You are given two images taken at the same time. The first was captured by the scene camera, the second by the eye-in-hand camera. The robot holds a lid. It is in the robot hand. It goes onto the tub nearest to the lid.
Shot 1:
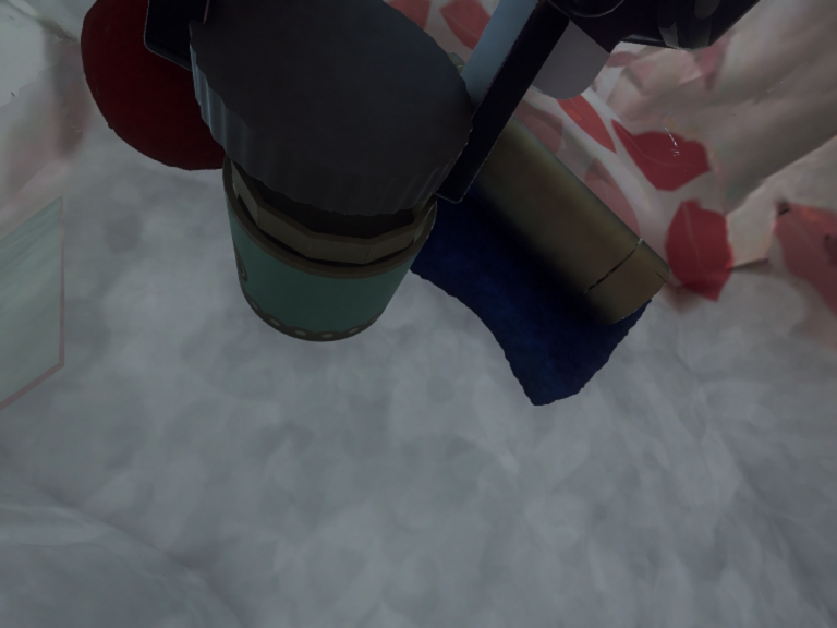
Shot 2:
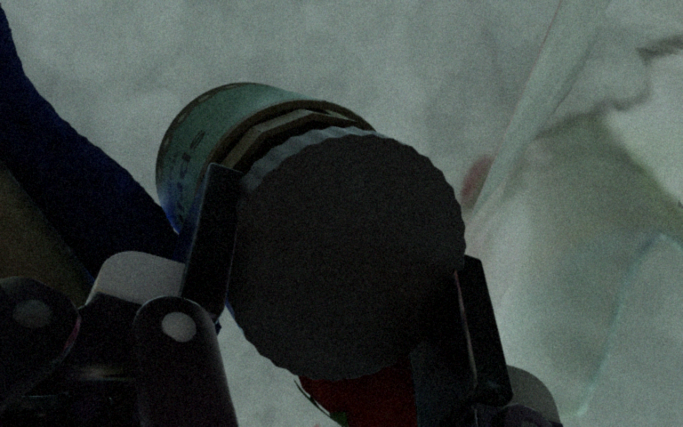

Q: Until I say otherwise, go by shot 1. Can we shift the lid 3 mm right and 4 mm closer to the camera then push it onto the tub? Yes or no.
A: No. Swing the lid's tail end 3° left, pivoting on its leading end. Then make that move, and guide it straight on.
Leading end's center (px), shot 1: (338, 111)
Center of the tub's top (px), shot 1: (343, 156)
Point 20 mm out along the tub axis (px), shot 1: (361, 67)
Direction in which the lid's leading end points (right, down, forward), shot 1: [-0.36, 0.40, 0.84]
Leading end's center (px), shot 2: (334, 247)
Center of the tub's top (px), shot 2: (316, 216)
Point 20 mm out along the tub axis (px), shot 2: (358, 242)
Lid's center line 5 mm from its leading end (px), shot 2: (343, 254)
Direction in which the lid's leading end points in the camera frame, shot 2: [-0.35, -0.25, 0.90]
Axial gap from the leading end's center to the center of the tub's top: 7 mm
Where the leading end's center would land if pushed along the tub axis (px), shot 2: (321, 238)
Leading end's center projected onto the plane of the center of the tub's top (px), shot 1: (333, 138)
